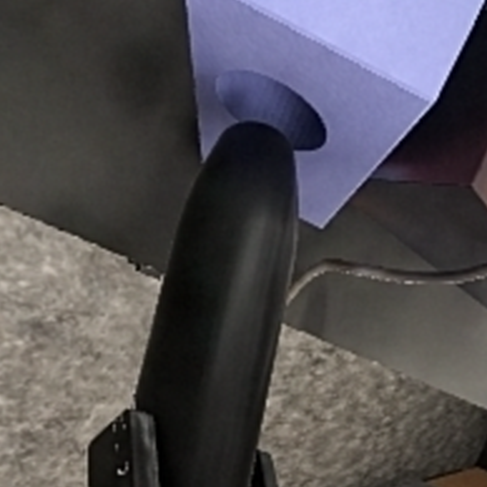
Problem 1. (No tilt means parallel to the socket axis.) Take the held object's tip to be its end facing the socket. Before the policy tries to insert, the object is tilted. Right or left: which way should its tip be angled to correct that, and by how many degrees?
Right, 10 degrees

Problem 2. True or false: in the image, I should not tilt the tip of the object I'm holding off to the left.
True

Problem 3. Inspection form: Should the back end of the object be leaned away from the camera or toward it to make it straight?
The back end should be leaned 19° away from the camera.

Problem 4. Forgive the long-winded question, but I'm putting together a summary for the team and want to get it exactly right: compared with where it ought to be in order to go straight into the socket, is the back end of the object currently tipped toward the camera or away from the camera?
Toward

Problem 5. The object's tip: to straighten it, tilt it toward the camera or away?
Toward, by 19°.

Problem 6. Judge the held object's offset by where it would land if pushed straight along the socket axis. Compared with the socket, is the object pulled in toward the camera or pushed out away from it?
Pushed out
